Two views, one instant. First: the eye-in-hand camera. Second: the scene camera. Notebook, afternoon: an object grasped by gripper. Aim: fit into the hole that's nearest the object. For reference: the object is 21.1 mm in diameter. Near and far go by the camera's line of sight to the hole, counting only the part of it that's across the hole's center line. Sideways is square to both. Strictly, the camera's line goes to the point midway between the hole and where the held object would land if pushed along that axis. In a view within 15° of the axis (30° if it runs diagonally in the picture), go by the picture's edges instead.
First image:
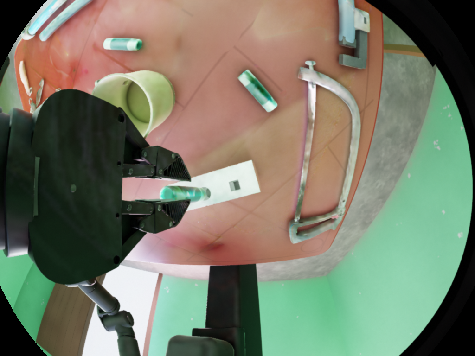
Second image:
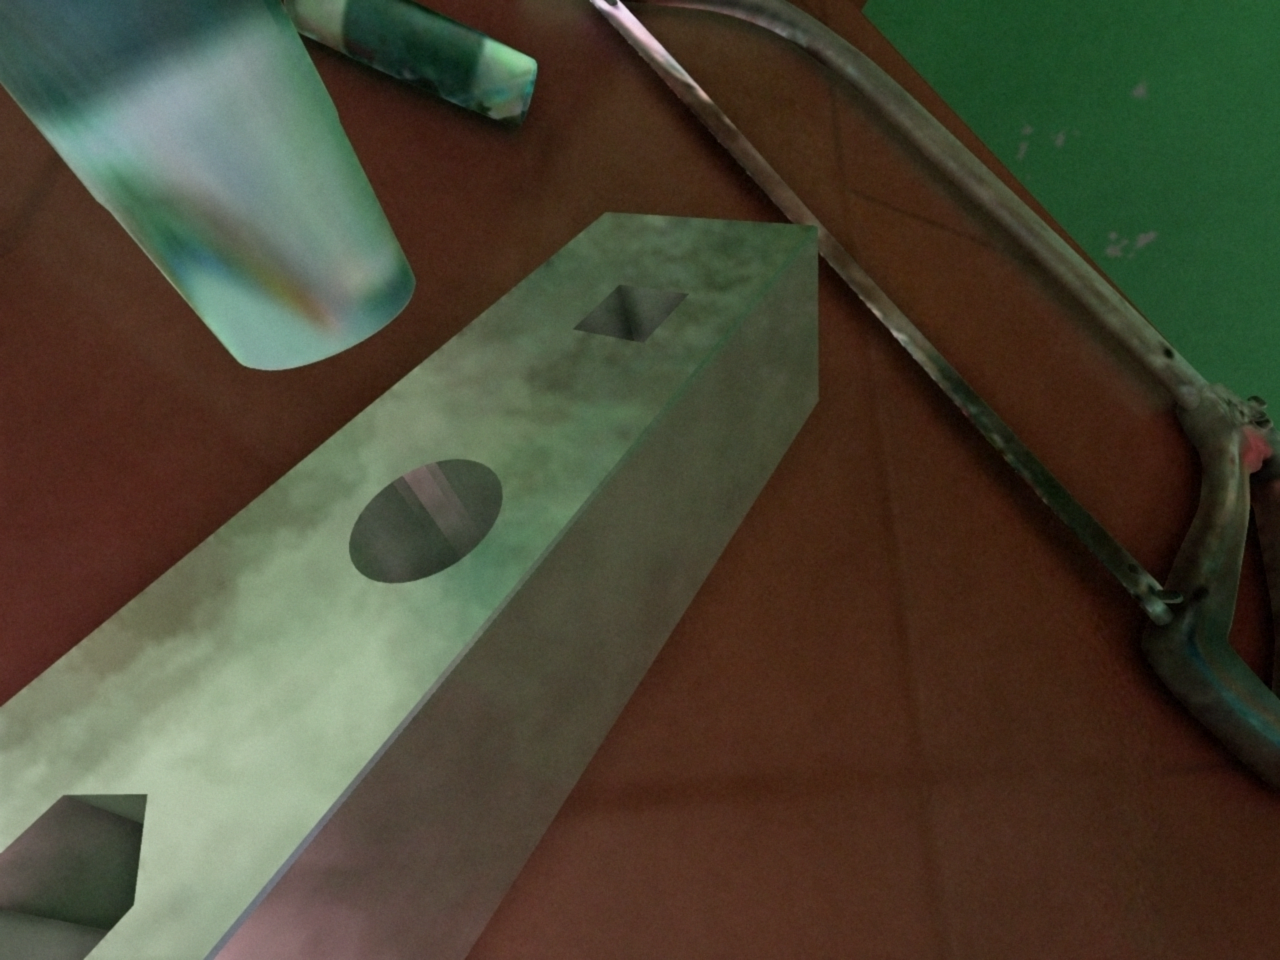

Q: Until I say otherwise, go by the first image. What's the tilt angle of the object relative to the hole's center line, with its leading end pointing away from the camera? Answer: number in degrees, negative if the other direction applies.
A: 1
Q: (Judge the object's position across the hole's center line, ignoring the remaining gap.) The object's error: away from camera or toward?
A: Toward the camera.
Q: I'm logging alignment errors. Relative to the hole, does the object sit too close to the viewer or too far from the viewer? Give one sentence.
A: It sits too close to the viewer.
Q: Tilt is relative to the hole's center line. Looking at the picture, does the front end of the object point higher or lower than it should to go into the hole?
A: lower
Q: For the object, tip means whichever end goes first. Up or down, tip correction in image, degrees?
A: Up 3°
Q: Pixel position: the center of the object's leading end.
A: (200, 194)
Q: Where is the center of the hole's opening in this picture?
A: (204, 193)
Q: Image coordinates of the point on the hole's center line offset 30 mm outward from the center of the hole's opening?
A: (197, 195)
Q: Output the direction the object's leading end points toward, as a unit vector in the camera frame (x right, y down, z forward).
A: [0.16, 0.07, 0.99]
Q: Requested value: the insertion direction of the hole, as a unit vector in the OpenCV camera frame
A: [0.16, 0.02, 0.99]
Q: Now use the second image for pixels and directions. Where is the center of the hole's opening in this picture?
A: (426, 515)
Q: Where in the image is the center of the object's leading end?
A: (331, 319)
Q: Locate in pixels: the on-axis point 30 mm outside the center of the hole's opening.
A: (293, 329)
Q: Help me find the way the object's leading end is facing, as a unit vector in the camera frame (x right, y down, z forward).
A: [0.23, 0.70, 0.67]
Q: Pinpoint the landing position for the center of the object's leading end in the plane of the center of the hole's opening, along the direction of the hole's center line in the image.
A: (446, 496)
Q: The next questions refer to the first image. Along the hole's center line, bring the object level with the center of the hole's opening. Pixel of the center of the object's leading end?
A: (206, 193)
